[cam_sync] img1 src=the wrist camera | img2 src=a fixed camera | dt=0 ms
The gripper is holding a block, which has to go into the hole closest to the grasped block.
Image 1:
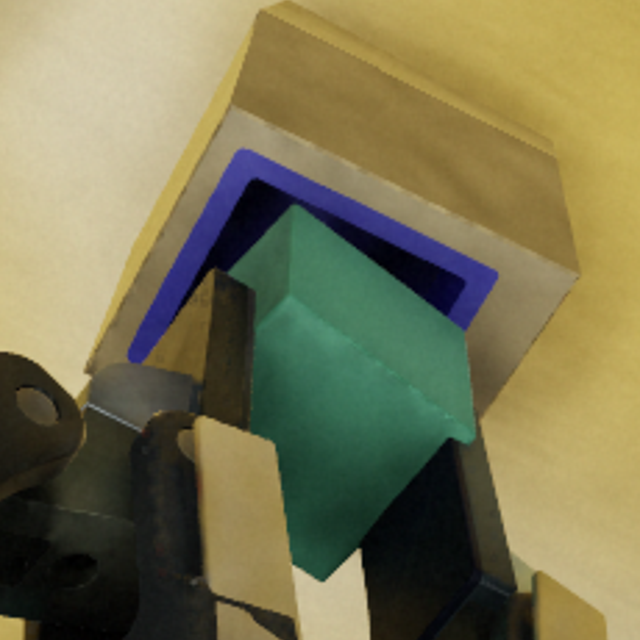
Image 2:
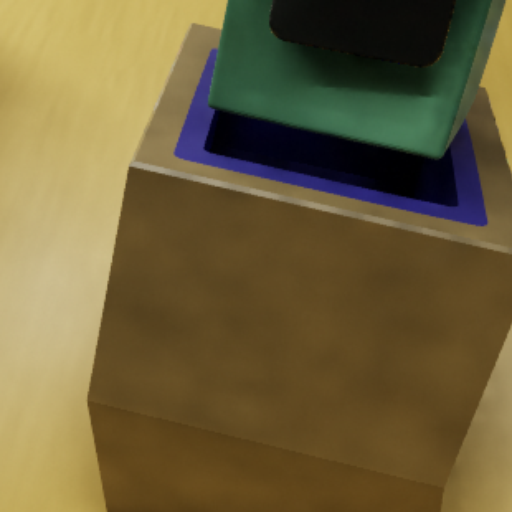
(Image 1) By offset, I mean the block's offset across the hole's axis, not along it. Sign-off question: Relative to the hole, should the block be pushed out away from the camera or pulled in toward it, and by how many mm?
In toward the camera, 1.6 mm

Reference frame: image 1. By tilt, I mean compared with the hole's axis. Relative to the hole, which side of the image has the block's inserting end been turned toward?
Left

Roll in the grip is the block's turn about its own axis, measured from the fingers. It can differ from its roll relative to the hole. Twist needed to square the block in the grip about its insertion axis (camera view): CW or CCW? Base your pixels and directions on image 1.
CCW

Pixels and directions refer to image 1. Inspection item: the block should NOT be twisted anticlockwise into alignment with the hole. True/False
False

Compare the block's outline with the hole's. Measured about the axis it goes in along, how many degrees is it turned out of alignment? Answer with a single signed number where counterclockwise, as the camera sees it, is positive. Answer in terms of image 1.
-14 degrees

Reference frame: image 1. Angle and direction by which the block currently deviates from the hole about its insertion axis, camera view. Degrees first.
14° clockwise
